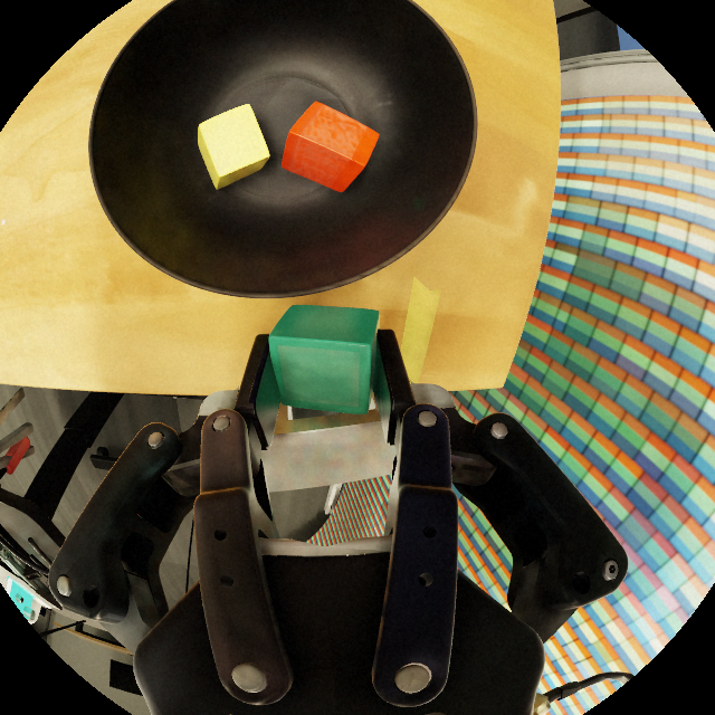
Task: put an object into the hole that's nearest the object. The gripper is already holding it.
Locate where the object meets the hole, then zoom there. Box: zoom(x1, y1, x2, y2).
zoom(240, 260, 430, 450)
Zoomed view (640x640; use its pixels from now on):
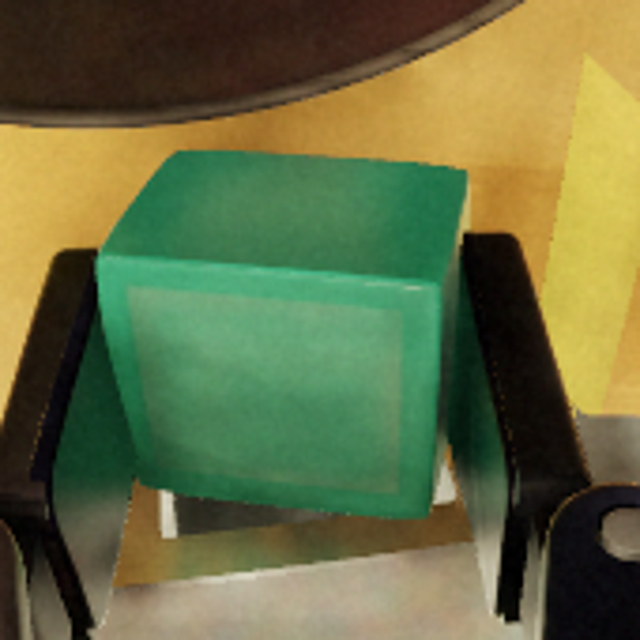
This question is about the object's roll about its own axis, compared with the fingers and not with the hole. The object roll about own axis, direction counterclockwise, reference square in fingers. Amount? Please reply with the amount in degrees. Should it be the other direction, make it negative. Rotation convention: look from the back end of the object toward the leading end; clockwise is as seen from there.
-10
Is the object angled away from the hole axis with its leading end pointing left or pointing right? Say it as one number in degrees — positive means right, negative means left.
-1
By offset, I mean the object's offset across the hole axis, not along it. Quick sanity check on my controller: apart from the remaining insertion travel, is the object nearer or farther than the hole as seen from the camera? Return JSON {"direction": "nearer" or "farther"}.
{"direction": "nearer"}
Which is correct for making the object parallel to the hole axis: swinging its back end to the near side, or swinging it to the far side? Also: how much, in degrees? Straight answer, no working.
10 deg to the far side
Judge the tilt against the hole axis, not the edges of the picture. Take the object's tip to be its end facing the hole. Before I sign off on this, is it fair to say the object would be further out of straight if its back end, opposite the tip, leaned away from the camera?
No
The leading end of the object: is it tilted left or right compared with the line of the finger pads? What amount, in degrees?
1 deg left
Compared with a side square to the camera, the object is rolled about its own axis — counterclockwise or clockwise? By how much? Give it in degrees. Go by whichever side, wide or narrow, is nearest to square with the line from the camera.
11 deg clockwise
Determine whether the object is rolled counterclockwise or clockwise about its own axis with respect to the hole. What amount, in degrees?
19 deg clockwise
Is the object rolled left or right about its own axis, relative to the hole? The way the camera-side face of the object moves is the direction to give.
Left
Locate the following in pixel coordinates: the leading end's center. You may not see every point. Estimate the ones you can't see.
(303, 445)
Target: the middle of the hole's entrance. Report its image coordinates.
(303, 459)
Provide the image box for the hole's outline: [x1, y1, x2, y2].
[156, 394, 471, 538]
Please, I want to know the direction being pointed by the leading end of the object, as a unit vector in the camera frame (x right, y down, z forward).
[-0.04, 0.80, 0.60]
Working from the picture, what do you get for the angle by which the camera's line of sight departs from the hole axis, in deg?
55
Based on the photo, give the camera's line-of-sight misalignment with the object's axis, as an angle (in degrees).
46
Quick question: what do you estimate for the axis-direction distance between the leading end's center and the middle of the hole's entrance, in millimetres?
4.4
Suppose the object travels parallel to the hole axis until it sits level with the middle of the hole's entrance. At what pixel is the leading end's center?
(304, 475)
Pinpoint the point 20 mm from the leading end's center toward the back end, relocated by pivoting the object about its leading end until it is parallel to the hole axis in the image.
(297, 296)
